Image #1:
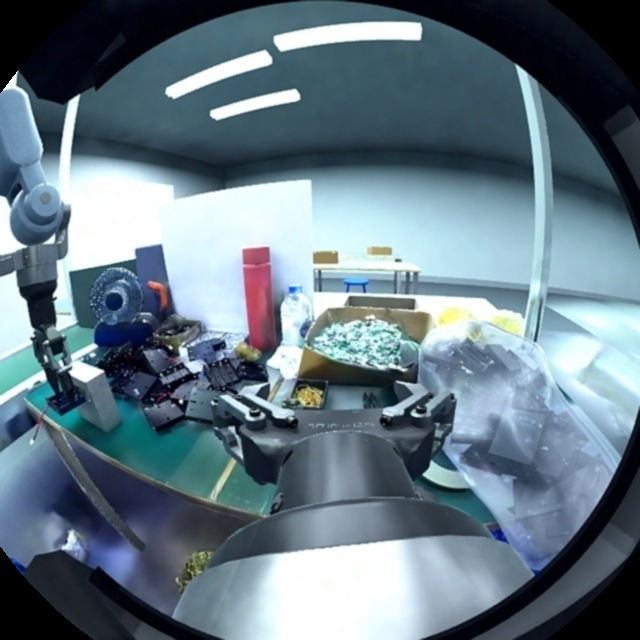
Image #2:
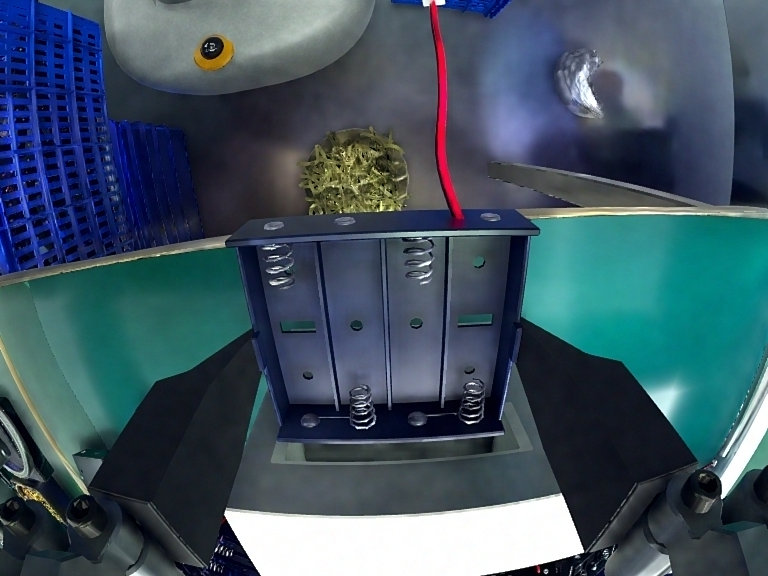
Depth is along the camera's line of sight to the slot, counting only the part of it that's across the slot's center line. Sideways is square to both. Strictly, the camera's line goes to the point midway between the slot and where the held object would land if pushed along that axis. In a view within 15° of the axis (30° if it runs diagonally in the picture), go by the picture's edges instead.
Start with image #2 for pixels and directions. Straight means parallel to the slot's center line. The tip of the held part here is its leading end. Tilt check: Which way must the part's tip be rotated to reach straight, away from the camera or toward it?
The tip must be rotated 4° toward the camera.
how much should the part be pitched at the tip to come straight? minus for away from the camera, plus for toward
+4°
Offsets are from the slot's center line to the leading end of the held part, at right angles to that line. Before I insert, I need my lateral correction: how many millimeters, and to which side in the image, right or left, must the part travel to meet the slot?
3.3 mm, right
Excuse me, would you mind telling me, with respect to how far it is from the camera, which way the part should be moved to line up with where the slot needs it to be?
Farther from the camera
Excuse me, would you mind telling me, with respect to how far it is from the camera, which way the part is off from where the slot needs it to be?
Too near the camera
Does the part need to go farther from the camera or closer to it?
Farther from the camera, by 2.3 mm.
